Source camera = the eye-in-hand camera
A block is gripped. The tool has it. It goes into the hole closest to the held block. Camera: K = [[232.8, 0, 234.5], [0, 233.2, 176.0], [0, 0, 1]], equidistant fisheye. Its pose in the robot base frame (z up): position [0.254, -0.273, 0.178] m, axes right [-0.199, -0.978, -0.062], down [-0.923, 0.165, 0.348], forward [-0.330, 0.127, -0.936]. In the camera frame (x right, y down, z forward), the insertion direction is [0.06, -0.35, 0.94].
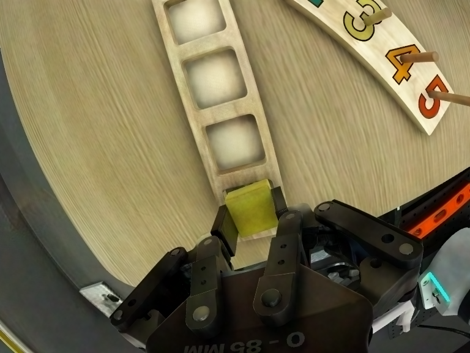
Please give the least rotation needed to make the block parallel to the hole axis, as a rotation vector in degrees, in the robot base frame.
[2, -6, 0]
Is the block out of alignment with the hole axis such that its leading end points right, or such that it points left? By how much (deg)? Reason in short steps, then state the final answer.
Leading end at x=254, y=203
10 mm back along its center line: x=254, y=209
If it were straight, that would be at x=255, y=210
The difference has a component of 0.6 px left
At about 1.42 px/mm, that's 0.6 / 1.42 = 0.4 mm
Its tail end leans asin(0.4 / 10) = 2° that way, so its leading end points right
Answer: Right, 2°
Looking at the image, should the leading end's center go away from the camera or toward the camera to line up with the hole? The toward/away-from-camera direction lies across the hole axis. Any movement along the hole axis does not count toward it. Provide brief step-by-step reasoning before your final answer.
Leading end at x=254, y=203, hole at x=252, y=206
Gap along the axis ≈ 9.6 mm
Pushed straight in, it lands at x=254, y=198
Its miss has a component of 7.8 px toward the camera
Scale that way ≈ 1.14 px/mm
Offset = 7.8 / 1.14 = 6.8 mm
Answer: Away
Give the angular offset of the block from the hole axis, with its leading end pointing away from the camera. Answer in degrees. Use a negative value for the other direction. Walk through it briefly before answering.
If it were straight, the block would be seen about 27° from end-on
It's seen about 22° from end-on
Its tail end leans 27 - 22 = 5° toward the camera, so its leading end points away from the camera
Answer: 5
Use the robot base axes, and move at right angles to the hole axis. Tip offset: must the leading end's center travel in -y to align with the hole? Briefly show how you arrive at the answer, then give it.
Move right ≈ -1.5 mm, along [-0.14, -0.99, 0.00]
Move away from the camera ≈ 6.8 mm, along [-0.99, 0.14, 0.00]
y: -1.5 × -0.99 + 6.8 × 0.14 = 2.4 mm
Answer: No
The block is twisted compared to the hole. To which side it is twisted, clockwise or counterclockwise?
Counterclockwise
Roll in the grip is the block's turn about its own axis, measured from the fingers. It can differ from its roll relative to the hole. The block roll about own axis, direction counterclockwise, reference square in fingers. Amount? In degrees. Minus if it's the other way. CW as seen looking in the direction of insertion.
1
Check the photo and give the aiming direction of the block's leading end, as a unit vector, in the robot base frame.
[-0.10, -0.03, -0.99]
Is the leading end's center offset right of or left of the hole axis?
Right
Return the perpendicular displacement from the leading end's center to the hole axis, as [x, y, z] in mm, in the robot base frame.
[-6.5, 2.4, 0.0]
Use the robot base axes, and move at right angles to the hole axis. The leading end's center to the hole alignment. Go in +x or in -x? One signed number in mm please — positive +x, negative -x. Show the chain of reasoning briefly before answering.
Move right ≈ -1.5 mm, along [-0.14, -0.99, 0.00]
Move away from the camera ≈ 6.8 mm, along [-0.99, 0.14, 0.00]
x: -1.5 × -0.14 + 6.8 × -0.99 = -6.5 mm
Answer: -6.5
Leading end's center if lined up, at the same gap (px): x=253, y=211
